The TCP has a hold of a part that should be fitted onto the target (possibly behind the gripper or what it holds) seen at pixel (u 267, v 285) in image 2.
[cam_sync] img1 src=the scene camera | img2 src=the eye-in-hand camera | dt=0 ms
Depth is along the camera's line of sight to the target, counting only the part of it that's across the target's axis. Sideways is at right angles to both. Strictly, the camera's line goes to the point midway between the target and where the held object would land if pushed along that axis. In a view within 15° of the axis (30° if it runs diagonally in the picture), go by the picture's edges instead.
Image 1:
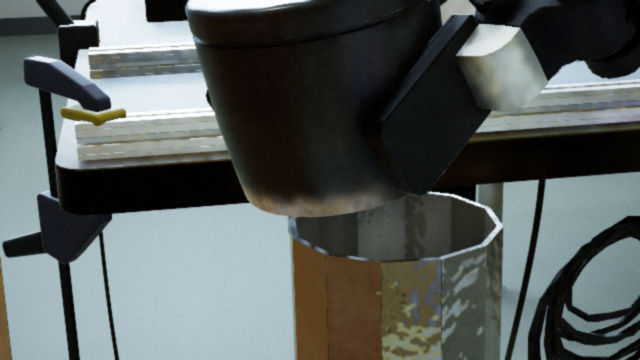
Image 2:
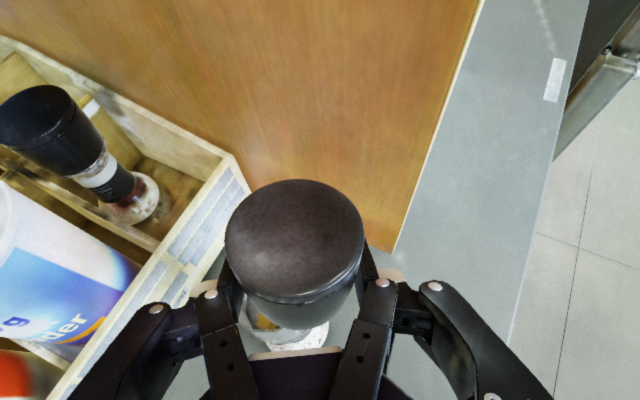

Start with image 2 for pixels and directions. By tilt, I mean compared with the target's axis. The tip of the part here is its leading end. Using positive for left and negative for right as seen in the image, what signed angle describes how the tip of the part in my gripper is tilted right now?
8°
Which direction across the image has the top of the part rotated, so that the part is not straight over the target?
Right
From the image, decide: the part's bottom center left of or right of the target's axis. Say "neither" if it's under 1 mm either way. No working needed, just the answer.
right
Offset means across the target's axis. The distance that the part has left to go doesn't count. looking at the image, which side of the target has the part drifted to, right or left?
right
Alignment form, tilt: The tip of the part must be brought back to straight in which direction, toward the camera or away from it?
The tip must be brought back 7° away from the camera.
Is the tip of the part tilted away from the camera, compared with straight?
No
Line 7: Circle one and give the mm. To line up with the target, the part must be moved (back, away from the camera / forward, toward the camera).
Back, away from the camera, 10.5 mm
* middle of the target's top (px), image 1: (394, 221)
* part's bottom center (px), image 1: (346, 174)
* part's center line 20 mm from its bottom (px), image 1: (331, 98)
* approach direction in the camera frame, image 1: [0.02, 0.95, 0.31]
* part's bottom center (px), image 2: (301, 281)
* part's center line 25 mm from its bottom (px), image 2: (297, 258)
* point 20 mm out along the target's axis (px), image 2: (259, 274)
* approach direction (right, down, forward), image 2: [0.06, 0.47, 0.88]
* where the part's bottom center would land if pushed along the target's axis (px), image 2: (302, 285)
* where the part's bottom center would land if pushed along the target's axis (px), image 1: (347, 200)
